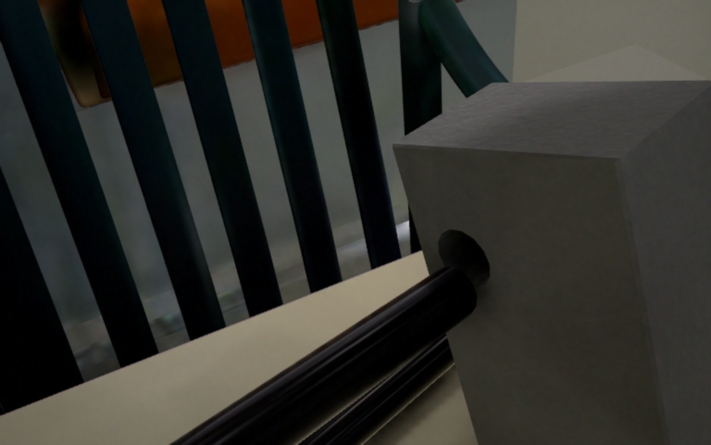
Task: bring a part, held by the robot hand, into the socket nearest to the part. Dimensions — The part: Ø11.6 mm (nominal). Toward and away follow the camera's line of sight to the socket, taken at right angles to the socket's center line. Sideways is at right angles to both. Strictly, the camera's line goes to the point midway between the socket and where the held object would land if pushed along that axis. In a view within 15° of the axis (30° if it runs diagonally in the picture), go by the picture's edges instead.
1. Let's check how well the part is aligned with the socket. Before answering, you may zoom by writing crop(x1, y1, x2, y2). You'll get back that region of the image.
crop(270, 155, 560, 445)
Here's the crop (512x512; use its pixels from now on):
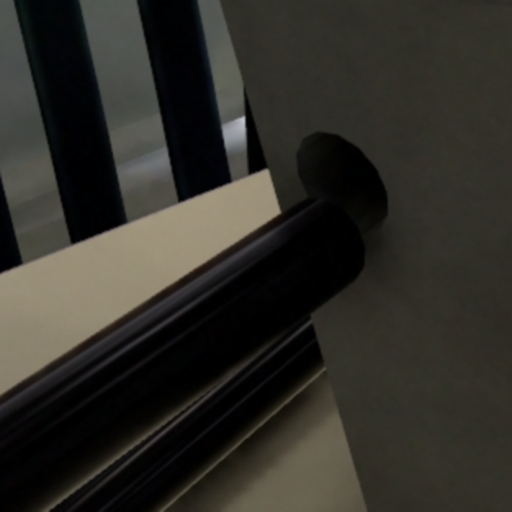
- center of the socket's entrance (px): (341, 183)
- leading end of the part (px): (324, 242)
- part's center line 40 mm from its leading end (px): (105, 395)
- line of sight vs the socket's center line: 52°
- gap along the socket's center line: 3.8 mm
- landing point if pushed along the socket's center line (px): (344, 226)

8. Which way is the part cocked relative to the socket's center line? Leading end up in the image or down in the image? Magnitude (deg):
down, 3°

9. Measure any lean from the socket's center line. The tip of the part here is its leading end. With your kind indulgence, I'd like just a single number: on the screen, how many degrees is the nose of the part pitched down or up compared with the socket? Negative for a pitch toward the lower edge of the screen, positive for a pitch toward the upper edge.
-3°

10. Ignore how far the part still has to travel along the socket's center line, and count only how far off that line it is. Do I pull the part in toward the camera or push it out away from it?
Pull it in toward the camera, 4.9 mm.

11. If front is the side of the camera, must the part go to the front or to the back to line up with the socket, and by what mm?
To the front, 4.9 mm.

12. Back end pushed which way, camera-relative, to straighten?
Away from the camera.

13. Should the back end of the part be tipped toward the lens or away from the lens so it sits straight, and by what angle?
Away from the lens, 12°
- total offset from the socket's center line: 6.5 mm
